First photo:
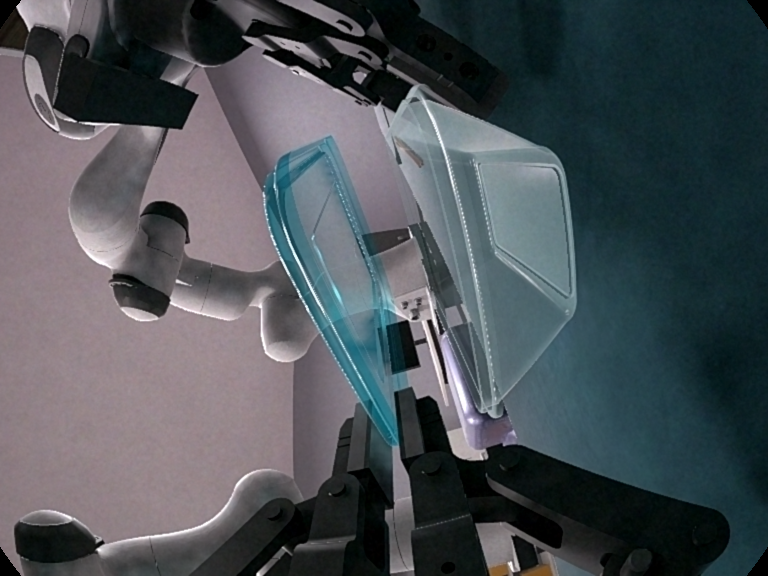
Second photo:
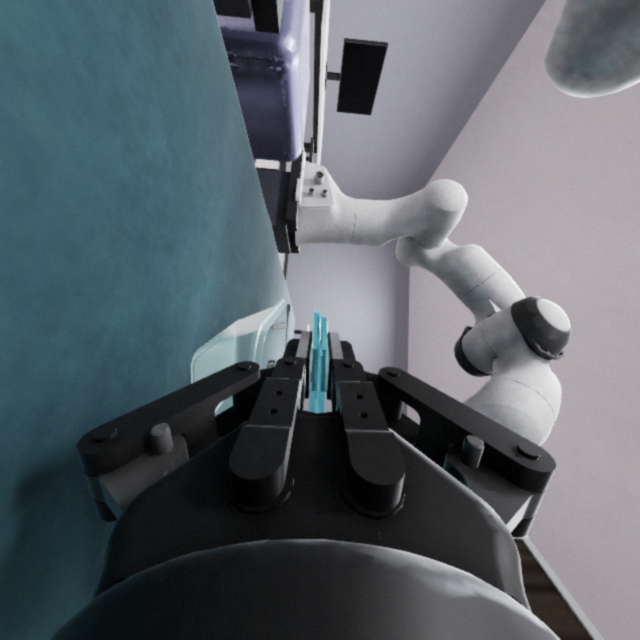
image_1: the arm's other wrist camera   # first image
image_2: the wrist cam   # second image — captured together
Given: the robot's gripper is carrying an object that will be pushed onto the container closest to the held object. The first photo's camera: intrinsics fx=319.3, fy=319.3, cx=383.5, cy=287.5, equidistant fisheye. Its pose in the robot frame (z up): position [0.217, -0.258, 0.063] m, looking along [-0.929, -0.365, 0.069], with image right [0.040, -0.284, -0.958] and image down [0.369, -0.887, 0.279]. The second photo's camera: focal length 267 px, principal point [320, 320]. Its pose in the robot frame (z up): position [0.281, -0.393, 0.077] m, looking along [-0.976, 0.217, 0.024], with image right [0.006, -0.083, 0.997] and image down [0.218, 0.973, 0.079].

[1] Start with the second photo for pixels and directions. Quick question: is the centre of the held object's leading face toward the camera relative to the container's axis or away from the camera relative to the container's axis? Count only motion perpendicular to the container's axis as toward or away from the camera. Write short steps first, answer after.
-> The second photo: leading end at [310, 378], container at [276, 376]
The first photo: leading end at [367, 264], container at [423, 239]
Let g be the gap along the axis, d the offset away from the second photo's camera, and s the offset downward in the second photo
s ≈ -0.7 mm
In the second photo it looks 27.2 mm out along the axis: 0.99 g + 0.12 d = 27.2
In the first photo it looks 3.8 mm across the axis (down is positive): -0.65 d - 0.76 s = 3.8
Solving: g = 28.1 mm, d = -5.0 mm
Answer: toward

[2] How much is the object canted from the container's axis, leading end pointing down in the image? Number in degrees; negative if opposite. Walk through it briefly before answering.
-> Leading end at [310, 378]
10 mm back along its center line: [322, 378]
If it were straight, that would be at [322, 379]
The difference has a component of 0.5 px up in the image
At about 1.25 px/mm, that's 0.5 / 1.25 = 0.4 mm
Its back end leans asin(0.4 / 10) = 2° that way, so its leading end points down in the image
Answer: 2

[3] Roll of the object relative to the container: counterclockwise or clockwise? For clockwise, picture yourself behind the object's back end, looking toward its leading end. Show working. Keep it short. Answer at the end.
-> Across its leading end, its midline runs from [307, 448] to [312, 305]
Matched to the container, that would run from [307, 442] to [312, 306]
So it's rolled about 8° clockwise
Answer: clockwise

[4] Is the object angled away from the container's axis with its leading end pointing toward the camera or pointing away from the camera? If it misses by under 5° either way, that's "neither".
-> neither
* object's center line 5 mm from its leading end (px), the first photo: [357, 268]
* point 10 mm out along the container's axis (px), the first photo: [403, 245]
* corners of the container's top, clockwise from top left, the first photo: [408, 83], [487, 434], [427, 289], [384, 137]
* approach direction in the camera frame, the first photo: [0.96, -0.28, -0.07]
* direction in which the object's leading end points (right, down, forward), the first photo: [0.95, -0.31, -0.10]
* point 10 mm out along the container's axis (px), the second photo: [288, 377]
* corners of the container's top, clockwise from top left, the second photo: [289, 299], [283, 395], [255, 506], [261, 336]
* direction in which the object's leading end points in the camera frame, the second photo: [-1.00, -0.04, -0.03]
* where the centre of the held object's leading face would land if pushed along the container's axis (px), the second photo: [275, 375]
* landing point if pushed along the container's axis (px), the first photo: [426, 247]
